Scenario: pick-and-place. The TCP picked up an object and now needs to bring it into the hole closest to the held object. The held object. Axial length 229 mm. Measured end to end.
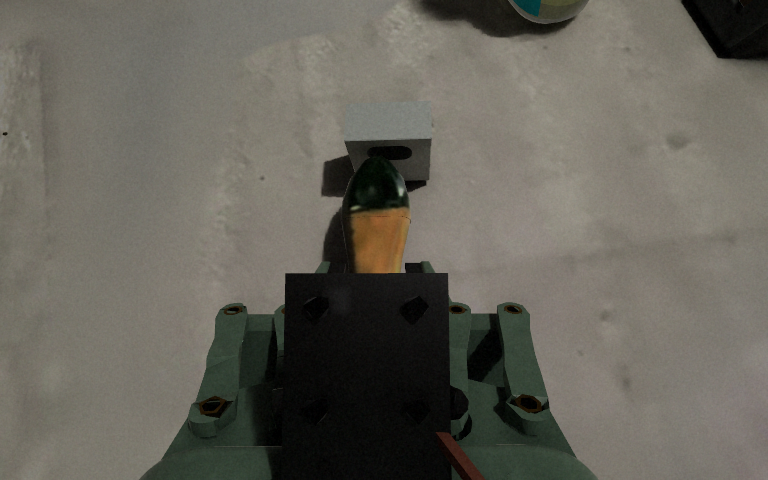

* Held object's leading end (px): [377, 156]
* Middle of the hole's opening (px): [389, 153]
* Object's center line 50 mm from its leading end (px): [375, 237]
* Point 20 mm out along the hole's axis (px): [388, 185]
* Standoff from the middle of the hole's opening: 1.2 mm
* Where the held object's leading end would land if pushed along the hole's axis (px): [377, 154]
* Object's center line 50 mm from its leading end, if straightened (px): [374, 239]
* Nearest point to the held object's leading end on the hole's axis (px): [389, 155]

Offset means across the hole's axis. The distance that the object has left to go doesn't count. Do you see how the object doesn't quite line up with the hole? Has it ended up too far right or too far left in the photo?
It's ended up too far left.

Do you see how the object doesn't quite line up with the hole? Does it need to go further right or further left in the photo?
It needs to go further right.

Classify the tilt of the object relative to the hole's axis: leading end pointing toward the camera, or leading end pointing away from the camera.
Away

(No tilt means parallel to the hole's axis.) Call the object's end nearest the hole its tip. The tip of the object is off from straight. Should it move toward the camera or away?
toward
